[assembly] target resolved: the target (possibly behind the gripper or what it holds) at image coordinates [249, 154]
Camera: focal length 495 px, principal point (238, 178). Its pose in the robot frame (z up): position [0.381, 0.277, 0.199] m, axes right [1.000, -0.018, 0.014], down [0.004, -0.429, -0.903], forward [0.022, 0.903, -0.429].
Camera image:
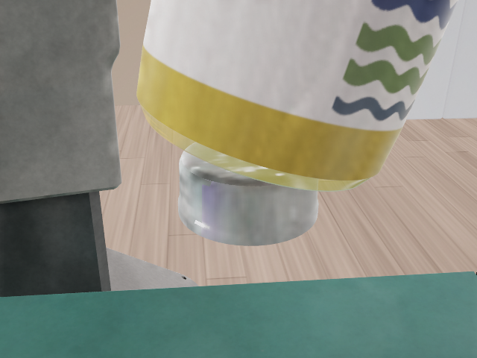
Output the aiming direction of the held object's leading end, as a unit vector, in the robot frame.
[-0.27, -0.04, -0.96]
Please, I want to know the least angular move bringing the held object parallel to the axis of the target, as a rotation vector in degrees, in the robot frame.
[2, -15, 0]
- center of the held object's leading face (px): (256, 136)
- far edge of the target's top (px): (250, 130)
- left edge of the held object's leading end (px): (142, 103)
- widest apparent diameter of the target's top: 137 px
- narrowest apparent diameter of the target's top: 53 px
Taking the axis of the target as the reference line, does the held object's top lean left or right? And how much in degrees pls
right, 15°
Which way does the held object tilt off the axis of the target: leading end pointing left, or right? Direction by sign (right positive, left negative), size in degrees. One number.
-15
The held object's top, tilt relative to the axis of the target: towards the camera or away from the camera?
away
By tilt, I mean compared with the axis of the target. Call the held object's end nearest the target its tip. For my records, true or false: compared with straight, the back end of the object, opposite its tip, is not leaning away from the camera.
False
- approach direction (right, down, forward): [-0.01, 0.90, 0.43]
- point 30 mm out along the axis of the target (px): (251, 45)
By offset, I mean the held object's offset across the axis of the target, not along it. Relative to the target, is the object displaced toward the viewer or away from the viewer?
Toward the viewer
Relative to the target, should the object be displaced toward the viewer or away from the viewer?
Away from the viewer
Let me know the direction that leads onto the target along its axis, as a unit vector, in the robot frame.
[0.00, 0.00, -1.00]
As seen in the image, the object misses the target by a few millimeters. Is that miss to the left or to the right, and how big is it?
To the right, 1.9 mm
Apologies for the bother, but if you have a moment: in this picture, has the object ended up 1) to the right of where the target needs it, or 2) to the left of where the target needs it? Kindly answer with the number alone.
1
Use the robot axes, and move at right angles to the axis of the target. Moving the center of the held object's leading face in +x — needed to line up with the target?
no
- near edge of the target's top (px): (247, 184)
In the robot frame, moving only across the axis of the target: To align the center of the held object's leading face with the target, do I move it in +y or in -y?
+y
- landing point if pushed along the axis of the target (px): (255, 168)
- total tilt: 16°
